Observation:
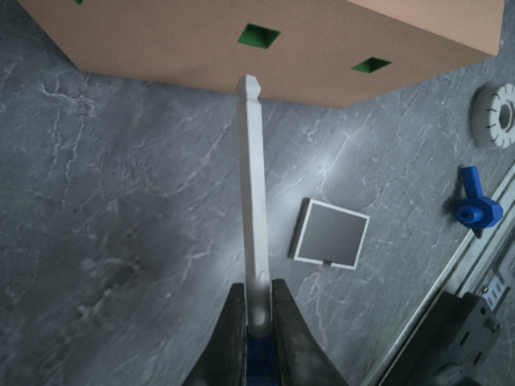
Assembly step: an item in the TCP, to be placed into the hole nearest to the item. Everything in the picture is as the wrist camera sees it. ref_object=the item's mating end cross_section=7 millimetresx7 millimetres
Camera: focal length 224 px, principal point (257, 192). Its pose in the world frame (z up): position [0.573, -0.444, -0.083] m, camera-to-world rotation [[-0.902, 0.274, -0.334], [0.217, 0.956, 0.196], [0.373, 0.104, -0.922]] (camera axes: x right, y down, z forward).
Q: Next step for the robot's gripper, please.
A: Swing the item's back end 4° to the left, pivoting on its leading end. Twist it 18° anticlockwise, as seen from its back end. Move the item 0.004 m to the right and 0.005 m toward the viewer. Then push it straight in.

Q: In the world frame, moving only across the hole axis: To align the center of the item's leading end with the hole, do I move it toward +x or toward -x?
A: -x

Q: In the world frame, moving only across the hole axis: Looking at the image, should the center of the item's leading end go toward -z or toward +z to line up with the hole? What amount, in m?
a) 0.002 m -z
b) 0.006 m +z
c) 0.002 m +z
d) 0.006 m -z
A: b

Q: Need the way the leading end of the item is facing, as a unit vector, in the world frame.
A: [-0.20, -0.98, -0.03]

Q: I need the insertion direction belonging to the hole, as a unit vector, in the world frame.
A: [-0.25, -0.97, 0.00]

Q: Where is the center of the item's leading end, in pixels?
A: (247, 77)

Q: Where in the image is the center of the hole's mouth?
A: (258, 37)

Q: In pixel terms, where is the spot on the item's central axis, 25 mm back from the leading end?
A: (250, 144)

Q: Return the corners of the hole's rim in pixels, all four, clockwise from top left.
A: (248, 24), (279, 32), (266, 48), (238, 41)

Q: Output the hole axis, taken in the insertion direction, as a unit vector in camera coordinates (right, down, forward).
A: [0.02, -0.99, -0.10]

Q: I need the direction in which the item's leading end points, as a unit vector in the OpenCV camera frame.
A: [-0.05, -0.99, -0.10]

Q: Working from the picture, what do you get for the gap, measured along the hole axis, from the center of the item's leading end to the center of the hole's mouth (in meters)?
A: 0.012 m

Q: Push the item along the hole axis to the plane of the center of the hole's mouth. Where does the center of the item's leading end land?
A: (247, 44)

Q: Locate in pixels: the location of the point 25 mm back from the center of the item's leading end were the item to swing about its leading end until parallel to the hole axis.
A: (246, 144)

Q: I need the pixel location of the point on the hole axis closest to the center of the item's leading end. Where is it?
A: (257, 71)

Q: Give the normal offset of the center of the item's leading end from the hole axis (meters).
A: 0.006 m
